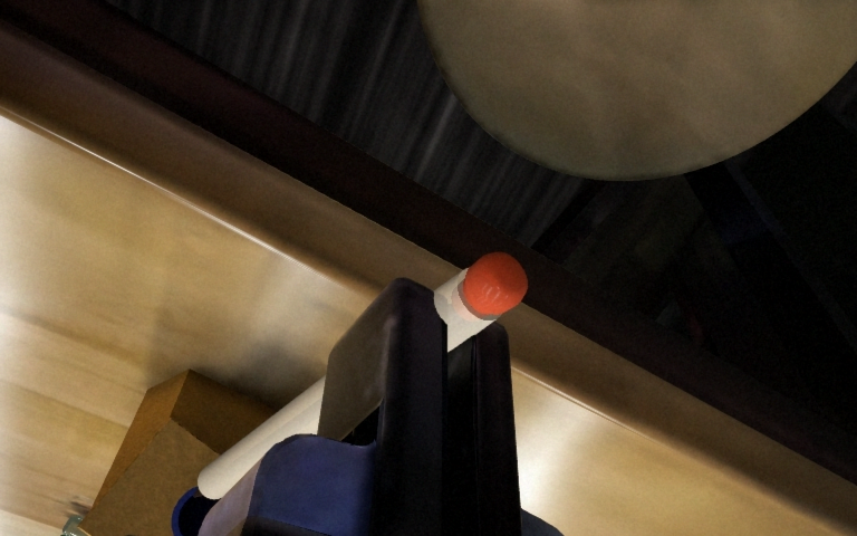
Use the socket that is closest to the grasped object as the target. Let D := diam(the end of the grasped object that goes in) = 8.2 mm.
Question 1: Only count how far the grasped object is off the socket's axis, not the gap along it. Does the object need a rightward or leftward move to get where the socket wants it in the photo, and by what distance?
Rightward, 3.6 mm
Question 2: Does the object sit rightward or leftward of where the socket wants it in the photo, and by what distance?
Leftward, 3.6 mm
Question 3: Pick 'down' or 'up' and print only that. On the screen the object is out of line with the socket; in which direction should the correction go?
down
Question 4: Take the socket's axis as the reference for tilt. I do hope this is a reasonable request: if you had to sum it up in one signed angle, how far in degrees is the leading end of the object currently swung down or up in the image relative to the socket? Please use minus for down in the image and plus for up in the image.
-12.8°
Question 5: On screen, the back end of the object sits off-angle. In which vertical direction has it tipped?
Up
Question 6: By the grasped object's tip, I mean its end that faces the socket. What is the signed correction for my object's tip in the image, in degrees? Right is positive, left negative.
11.9°
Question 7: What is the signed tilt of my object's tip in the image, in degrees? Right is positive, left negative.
-11.9°
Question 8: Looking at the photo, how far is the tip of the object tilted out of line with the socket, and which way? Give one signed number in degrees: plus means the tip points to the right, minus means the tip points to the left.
-11.9°
